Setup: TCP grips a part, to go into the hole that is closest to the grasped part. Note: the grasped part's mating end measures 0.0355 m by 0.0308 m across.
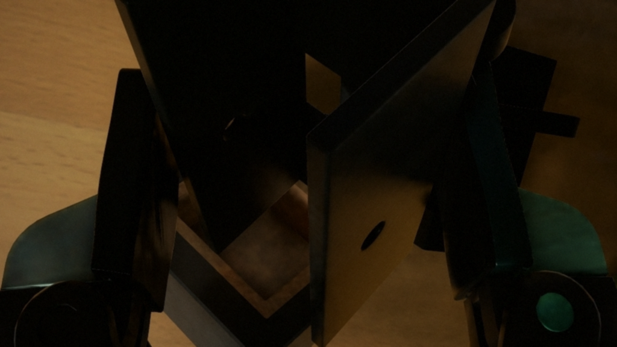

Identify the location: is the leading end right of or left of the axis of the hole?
Right
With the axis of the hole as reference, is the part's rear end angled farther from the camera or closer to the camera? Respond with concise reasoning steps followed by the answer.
If it were straight, the part would be seen about 36° from end-on
It's seen about 24° from end-on
Its rear end leans 36 - 24 = 12° closer to the camera, so its leading end points farther from the camera
Final answer: Closer
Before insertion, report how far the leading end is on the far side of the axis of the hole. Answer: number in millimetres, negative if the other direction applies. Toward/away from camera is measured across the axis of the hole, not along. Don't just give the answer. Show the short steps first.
Leading end at (309, 249), hole at (259, 218)
Gap along the axis ≈ 10.1 mm
Pushed straight in, it lands at (301, 272)
Its miss has a component of 40.9 px closer to the camera
Scale that way ≈ 3.26 px/mm
Offset = 40.9 / 3.26 = 12.5 mm
Final answer: -12.5
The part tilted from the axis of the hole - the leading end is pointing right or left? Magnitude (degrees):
10° right
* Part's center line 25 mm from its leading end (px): (307, 197)
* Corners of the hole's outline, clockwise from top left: (166, 204), (255, 150), (349, 231), (265, 301)
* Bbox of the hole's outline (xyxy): [166, 150, 349, 301]
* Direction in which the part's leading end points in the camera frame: [0.02, 0.52, 0.85]
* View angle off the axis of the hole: 38°
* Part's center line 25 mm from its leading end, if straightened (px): (334, 180)
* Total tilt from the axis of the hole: 16°
